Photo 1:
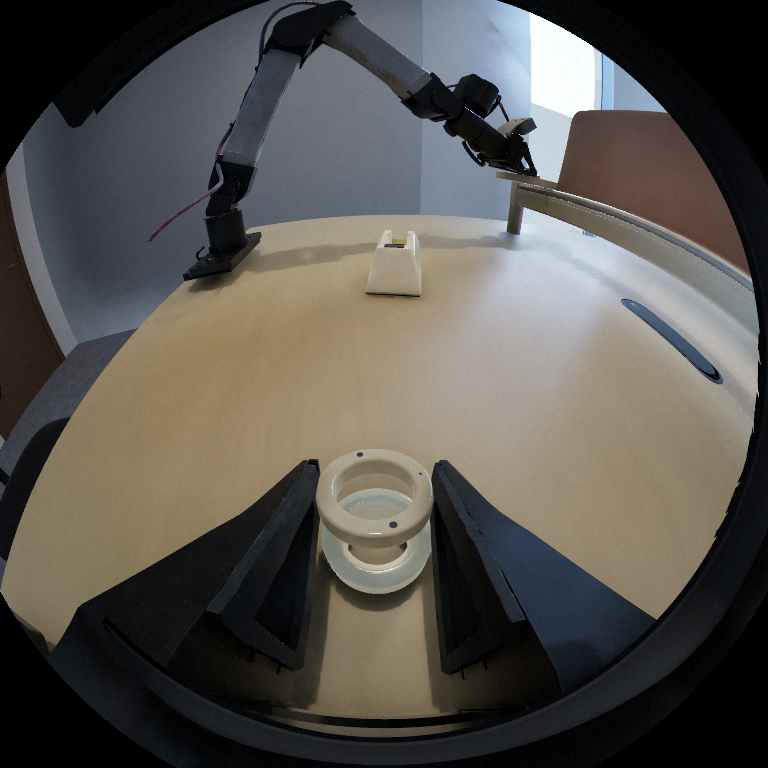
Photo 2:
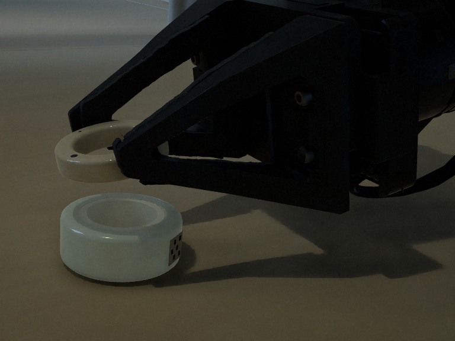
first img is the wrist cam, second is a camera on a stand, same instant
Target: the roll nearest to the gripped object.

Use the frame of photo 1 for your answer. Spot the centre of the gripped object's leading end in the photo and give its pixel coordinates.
(374, 501)
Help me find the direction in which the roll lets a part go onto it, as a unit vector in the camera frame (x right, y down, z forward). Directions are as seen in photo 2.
[-0.09, 0.94, 0.32]
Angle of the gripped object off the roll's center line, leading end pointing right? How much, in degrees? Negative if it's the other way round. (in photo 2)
+11
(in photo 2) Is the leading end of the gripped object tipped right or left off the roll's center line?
Right
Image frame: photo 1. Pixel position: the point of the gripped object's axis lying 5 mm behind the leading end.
(374, 492)
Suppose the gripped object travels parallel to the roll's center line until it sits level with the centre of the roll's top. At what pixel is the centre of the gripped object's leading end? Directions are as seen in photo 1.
(376, 524)
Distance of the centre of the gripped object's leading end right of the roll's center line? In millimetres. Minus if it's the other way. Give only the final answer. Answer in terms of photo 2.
-3
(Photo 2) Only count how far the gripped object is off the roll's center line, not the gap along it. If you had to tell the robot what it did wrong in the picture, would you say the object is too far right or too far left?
I'd say it's too far left.
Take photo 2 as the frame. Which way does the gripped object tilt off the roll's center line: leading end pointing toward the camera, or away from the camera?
Away
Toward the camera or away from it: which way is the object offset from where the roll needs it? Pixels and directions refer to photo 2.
Toward
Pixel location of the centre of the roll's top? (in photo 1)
(376, 533)
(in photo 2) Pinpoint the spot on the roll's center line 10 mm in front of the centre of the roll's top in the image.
(123, 187)
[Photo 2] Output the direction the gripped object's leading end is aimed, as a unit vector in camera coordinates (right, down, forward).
[0.10, 0.91, 0.41]
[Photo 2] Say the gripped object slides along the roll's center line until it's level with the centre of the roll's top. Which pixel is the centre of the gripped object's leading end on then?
(112, 214)
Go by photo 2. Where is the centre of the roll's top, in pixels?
(122, 212)
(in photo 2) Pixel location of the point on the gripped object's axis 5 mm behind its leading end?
(112, 147)
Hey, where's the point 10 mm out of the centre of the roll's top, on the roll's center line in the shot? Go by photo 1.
(376, 524)
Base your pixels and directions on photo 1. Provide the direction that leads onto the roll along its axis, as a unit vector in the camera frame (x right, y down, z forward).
[0.00, 0.76, 0.65]
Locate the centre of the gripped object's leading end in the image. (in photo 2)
(114, 160)
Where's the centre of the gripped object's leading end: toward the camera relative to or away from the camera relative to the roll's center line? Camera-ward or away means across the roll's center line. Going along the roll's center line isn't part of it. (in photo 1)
Away
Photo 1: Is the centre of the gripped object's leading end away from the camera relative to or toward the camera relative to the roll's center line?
Away
